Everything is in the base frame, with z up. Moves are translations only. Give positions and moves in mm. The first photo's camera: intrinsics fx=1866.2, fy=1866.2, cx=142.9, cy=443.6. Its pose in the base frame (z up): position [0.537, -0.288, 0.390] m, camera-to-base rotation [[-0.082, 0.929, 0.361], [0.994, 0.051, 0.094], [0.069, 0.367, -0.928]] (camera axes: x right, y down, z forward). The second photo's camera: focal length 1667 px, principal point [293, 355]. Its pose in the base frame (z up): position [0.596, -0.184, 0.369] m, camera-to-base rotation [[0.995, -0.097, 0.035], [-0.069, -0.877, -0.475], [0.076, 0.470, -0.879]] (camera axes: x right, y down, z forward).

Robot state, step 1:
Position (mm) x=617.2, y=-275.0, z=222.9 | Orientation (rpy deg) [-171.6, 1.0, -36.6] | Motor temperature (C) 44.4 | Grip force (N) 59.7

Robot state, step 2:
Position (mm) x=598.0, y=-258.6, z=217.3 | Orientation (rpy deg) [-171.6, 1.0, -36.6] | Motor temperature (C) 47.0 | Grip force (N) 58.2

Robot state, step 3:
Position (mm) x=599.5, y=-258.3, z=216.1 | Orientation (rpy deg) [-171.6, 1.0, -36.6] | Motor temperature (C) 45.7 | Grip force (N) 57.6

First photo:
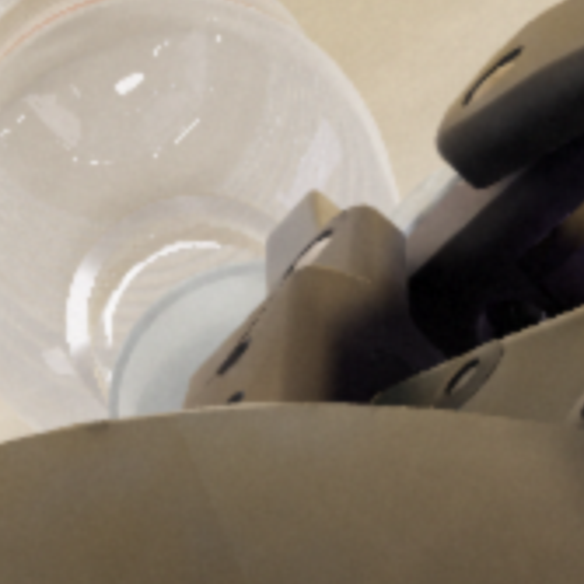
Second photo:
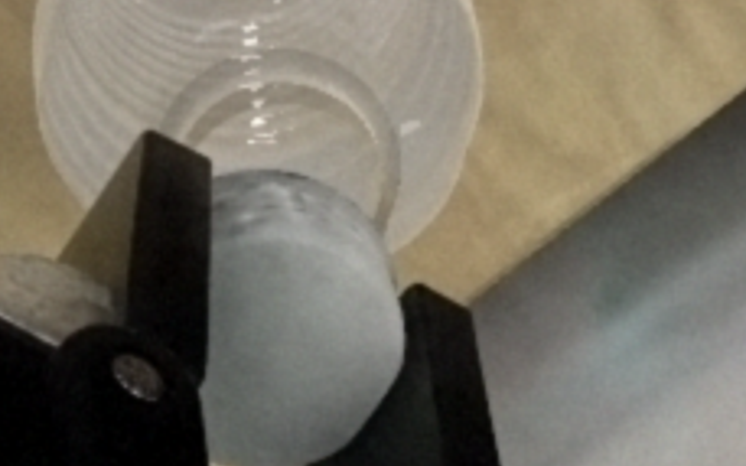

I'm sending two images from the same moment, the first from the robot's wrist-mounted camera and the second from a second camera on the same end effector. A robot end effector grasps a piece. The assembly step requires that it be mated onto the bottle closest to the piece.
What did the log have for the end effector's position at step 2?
x=598.0, y=-258.6, z=217.3

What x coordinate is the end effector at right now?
599.5 mm

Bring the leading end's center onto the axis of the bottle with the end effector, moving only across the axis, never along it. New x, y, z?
x=604.0, y=-260.0, z=216.1
